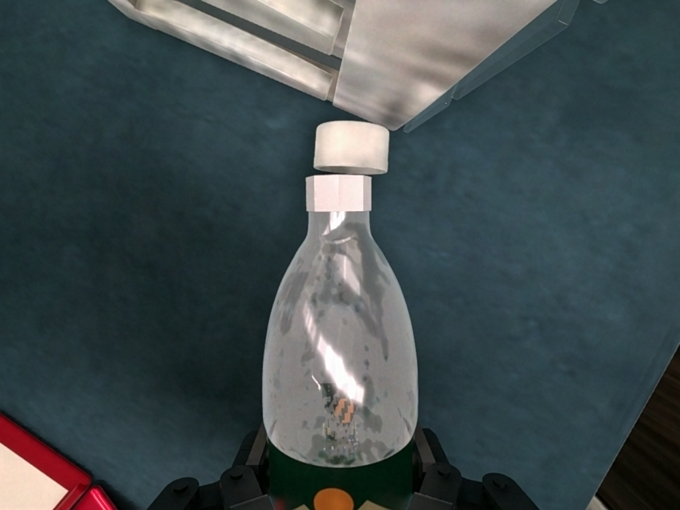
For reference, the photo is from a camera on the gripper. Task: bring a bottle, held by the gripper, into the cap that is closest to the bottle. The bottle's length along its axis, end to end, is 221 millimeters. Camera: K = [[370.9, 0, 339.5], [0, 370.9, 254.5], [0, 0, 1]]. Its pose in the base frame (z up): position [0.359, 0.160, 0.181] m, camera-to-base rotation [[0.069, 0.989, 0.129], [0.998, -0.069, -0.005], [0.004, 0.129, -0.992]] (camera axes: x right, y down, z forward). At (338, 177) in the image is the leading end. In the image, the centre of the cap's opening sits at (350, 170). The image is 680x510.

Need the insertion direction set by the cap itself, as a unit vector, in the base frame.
[-0.99, 0.13, -0.01]
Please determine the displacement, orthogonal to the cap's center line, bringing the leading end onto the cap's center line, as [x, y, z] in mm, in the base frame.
[0.7, 4.8, -10.4]
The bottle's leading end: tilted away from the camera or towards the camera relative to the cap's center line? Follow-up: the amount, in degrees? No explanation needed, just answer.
1 degree towards
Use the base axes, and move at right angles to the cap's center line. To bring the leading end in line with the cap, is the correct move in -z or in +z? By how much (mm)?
Can't tell exactly from this view: somewhere between 15.0 mm -z and 2.0 mm +z. A closer look or another angle would help.
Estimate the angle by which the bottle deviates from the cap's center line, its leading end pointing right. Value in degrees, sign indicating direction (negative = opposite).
-4
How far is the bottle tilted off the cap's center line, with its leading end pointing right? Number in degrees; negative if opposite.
-4
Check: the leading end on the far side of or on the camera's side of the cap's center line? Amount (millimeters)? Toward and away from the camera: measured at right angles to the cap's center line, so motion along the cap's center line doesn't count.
Unclear from this view: probably between 22.0 mm to the camera's side and 5.0 mm to the camera's side. I'd look again from closer, or from another side.
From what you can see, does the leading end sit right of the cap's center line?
No
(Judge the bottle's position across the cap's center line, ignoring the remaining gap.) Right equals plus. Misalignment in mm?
-4.8 mm
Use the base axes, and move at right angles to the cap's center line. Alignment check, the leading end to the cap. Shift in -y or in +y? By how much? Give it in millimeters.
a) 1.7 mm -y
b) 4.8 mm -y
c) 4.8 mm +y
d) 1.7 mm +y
c
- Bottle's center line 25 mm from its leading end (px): (339, 237)
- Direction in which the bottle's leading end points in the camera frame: [-0.01, -0.99, -0.14]
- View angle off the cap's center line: 84 degrees
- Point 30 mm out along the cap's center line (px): (345, 238)
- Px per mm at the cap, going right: 2.3
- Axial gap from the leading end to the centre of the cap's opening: 4.2 mm
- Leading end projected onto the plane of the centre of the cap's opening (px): (339, 166)
